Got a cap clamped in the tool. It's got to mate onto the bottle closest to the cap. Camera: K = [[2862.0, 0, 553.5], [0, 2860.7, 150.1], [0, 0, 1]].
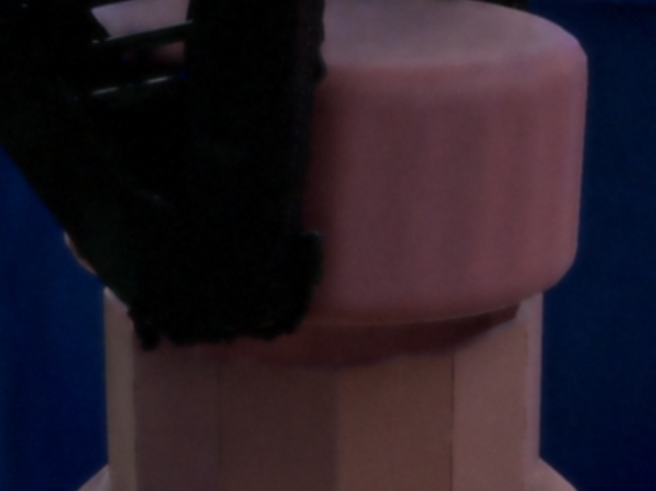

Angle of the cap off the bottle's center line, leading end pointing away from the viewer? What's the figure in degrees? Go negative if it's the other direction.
-5.9

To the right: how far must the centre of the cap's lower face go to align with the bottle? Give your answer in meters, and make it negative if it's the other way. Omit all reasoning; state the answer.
0.000

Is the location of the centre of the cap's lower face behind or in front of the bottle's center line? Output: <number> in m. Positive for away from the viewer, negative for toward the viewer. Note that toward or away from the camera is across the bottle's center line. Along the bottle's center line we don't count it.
-0.010

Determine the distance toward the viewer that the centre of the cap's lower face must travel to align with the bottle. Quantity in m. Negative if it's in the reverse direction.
-0.010

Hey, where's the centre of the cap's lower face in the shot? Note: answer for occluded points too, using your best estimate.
(320, 261)

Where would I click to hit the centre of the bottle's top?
(324, 284)

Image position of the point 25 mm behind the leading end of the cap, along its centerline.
(330, 28)

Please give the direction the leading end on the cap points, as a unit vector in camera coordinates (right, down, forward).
[-0.06, 0.98, 0.21]

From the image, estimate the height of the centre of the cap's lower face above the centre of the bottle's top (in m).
0.006 m

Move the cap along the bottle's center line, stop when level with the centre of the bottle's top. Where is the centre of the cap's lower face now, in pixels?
(320, 318)
